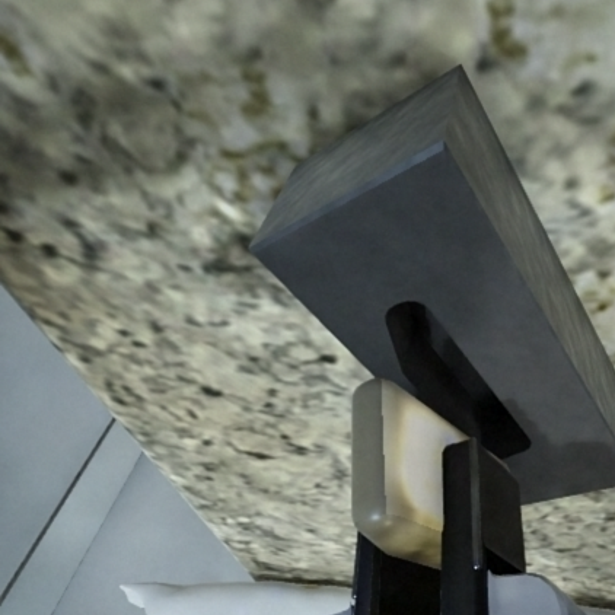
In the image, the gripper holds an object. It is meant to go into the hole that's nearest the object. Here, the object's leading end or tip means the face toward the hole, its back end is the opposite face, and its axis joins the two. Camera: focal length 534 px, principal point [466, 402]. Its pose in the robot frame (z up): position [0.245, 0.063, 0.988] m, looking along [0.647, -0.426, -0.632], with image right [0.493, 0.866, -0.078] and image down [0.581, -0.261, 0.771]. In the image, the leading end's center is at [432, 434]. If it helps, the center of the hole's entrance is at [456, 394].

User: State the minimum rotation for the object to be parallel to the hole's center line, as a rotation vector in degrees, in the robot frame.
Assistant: [5, -13, 0]
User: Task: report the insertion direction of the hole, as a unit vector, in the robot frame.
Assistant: [0.00, 0.00, -1.00]
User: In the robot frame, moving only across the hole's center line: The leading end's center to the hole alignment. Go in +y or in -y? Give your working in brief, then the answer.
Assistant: Move right ≈ 4.3 mm, along [0.59, 0.81, 0.00]
Move away from the camera ≈ -0.7 mm, along [0.81, -0.59, 0.00]
y: 4.3 × 0.81 + -0.7 × -0.59 = 3.9 mm
=> +y
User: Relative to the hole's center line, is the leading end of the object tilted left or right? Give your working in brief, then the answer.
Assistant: Leading end at [432, 434]
20 mm back along its center line: [440, 523]
If it were straight, that would be at [419, 518]
The difference has a component of 20.6 px right
At about 5.1 px/mm, that's 20.6 / 5.1 = 4.0 mm
Its back end leans asin(4.0 / 20) = 12° that way, so its leading end points left
=> Left
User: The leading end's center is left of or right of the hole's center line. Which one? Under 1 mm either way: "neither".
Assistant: Left
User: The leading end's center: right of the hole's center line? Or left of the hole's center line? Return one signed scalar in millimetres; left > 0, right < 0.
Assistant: 4.3
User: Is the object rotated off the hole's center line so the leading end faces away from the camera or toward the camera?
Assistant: Toward
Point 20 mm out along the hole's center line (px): [448, 468]
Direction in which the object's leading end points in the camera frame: [-0.11, -0.85, 0.51]
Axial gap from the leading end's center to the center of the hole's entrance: 11.6 mm
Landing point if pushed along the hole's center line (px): [438, 394]
